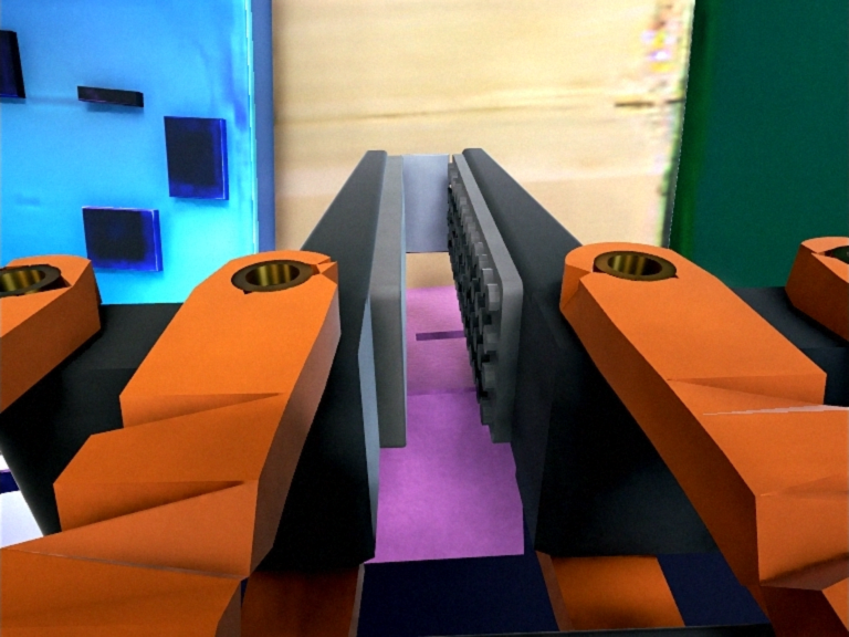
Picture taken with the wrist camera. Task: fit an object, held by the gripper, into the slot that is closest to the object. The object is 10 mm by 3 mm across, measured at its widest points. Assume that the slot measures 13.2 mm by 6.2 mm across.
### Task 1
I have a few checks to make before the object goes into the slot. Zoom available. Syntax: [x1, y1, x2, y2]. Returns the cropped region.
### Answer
[270, 60, 580, 370]
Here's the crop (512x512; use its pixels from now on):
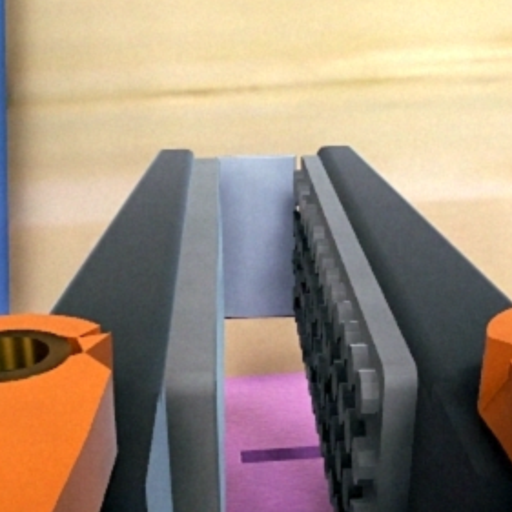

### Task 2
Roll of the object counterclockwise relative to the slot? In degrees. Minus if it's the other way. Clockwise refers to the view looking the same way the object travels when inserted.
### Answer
3

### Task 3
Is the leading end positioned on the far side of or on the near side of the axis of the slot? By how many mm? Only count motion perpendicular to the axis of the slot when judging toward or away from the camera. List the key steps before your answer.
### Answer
Leading end at [258, 316], slot at [286, 453]
Gap along the axis ≈ 20.2 mm
Pushed straight in, it lands at [268, 465]
Its miss has a component of 10.2 px to the near side
Scale that way ≈ 2.06 px/mm
Offset = 10.2 / 2.06 = 5.0 mm
Final answer: near side, 5.0 mm

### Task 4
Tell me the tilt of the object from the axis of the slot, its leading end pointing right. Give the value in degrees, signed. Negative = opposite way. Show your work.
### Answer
Leading end at [258, 316]
20 mm back along its center line: [255, 156]
If it were straight, that would be at [246, 156]
The difference has a component of 8.8 px right
At about 8.05 px/mm, that's 8.8 / 8.05 = 1.1 mm
Its back end leans asin(1.1 / 20) = 3° that way, so its leading end points left
Final answer: -3

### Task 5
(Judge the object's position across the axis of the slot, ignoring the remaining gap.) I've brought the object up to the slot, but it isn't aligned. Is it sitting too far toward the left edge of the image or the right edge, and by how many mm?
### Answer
The left edge, 2.5 mm

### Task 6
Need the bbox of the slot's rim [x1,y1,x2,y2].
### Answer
[239, 444, 335, 463]

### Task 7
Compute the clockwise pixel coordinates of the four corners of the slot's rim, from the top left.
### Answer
[240, 451], [331, 444], [335, 457], [239, 463]

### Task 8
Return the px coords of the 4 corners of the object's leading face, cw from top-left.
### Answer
[219, 316], [295, 314], [297, 317], [219, 319]

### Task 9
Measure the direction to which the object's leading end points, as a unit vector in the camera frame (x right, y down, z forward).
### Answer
[0.02, 0.97, 0.24]

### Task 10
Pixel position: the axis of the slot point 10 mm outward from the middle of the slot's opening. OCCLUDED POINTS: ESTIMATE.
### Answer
[281, 384]
